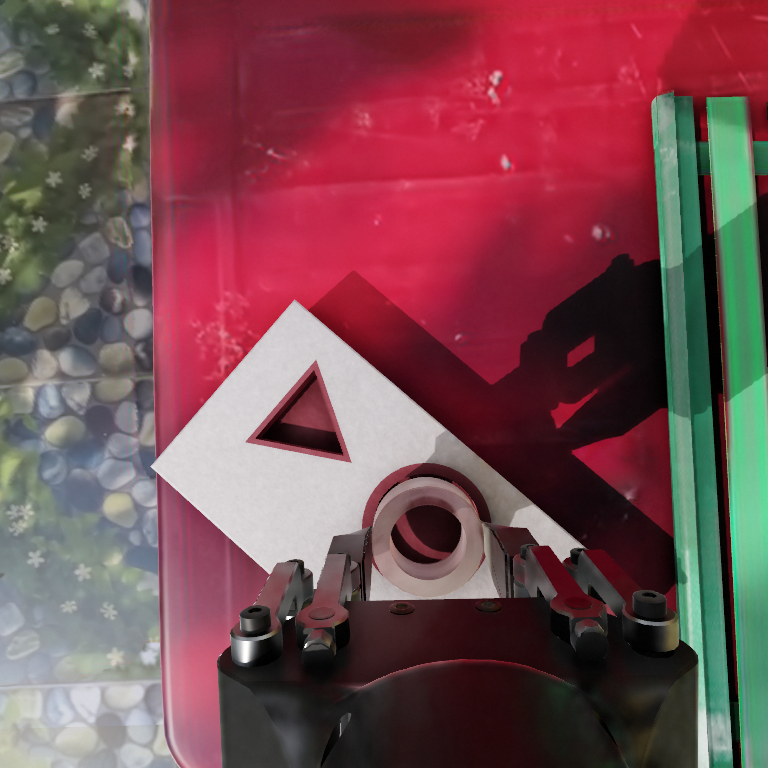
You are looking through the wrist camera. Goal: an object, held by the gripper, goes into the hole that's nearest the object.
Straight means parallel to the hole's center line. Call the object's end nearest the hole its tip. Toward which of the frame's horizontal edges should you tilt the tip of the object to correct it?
Toward the bottom edge
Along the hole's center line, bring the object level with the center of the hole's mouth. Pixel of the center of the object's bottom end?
(425, 527)
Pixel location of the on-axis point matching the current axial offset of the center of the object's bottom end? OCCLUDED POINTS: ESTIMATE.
(426, 530)
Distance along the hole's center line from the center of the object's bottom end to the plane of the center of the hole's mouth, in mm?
Unclear from nearly end-on: roughly 0 to 16 mm. A look from the side would settle it.
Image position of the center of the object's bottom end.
(425, 528)
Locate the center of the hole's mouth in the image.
(426, 528)
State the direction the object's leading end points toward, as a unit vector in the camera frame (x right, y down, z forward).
[0.02, -0.06, 1.00]
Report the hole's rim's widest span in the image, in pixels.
109 px
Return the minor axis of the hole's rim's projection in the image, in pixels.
107 px
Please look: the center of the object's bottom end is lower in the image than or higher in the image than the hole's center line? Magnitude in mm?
Higher, 0.4 mm
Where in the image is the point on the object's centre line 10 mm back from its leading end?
(427, 537)
